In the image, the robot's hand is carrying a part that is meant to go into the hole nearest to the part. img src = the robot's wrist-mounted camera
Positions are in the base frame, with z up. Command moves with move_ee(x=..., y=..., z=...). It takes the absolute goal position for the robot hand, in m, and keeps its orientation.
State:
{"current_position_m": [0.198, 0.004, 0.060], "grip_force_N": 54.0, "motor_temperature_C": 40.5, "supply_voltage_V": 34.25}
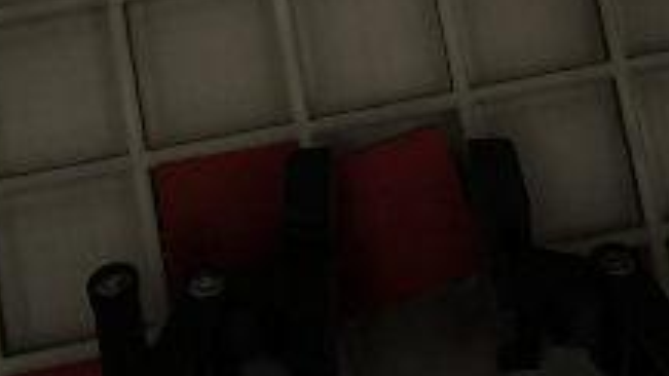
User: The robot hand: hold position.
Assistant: move_ee(x=0.198, y=0.004, z=0.060)
